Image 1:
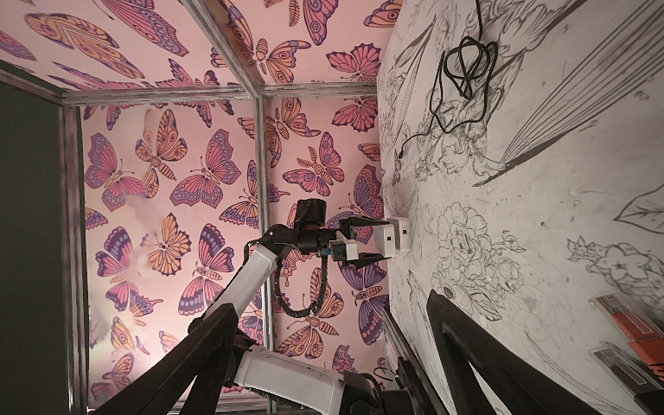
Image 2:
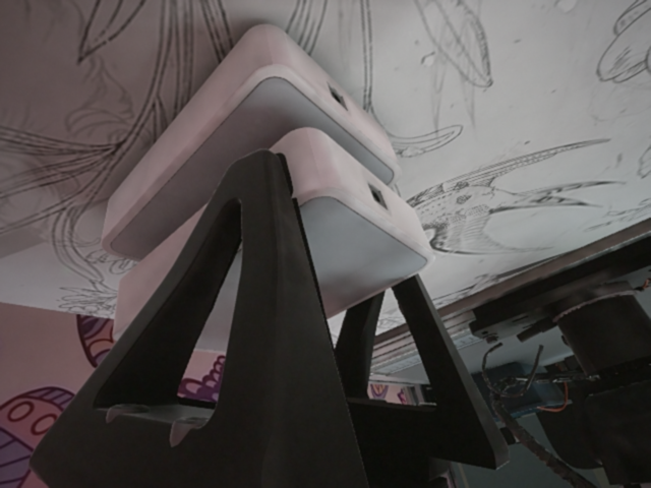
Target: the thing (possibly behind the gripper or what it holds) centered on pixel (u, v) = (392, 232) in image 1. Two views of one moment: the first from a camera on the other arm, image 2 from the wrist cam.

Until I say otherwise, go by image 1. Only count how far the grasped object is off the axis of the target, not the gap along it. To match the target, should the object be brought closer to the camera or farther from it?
Closer
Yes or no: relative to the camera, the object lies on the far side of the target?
Yes
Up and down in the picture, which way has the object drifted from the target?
Down
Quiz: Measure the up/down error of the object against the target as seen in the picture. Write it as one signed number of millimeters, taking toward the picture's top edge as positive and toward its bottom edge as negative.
-10 mm
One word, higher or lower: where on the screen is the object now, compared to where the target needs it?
lower
